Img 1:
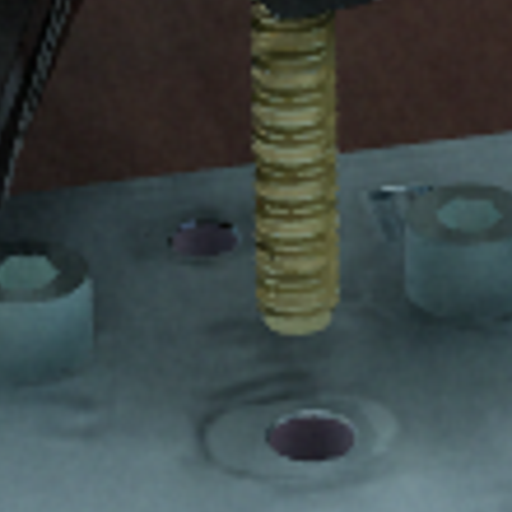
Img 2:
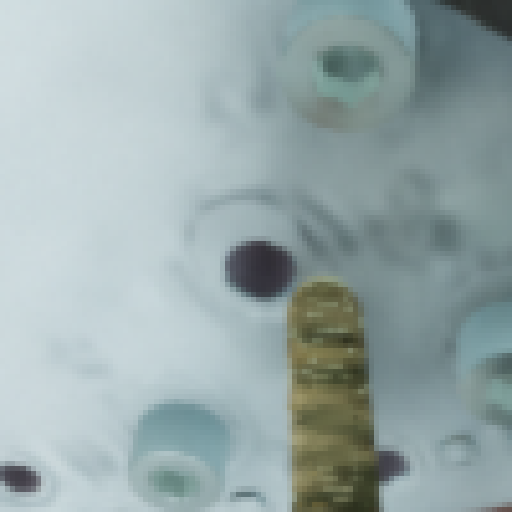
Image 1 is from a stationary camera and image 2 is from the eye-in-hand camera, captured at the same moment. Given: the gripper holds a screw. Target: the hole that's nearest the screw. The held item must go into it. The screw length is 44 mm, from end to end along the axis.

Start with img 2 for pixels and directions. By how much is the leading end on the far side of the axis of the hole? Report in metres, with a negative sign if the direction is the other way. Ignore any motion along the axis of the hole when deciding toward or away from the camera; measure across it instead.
-0.0042

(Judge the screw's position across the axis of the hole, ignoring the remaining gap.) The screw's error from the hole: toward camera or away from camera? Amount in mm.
Toward camera, 4.2 mm.

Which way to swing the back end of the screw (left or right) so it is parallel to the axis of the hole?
left

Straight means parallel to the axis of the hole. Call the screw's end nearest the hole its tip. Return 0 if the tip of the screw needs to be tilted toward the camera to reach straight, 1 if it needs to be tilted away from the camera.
0

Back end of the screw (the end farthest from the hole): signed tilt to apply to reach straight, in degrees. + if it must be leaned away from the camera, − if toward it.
2°
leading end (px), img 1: [296, 320]
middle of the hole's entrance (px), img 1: [312, 436]
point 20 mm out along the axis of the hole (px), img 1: [307, 254]
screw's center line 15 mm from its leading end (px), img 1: [294, 175]
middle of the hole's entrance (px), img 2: [260, 270]
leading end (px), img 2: [324, 297]
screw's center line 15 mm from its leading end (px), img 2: [331, 400]
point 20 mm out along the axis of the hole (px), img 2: [238, 400]
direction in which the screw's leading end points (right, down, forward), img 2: [-0.06, -0.63, 0.78]
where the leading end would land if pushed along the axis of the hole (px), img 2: [329, 251]
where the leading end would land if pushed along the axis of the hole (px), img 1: [298, 388]

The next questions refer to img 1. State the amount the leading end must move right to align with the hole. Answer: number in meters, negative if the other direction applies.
0.0012

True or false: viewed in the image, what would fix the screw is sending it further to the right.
True
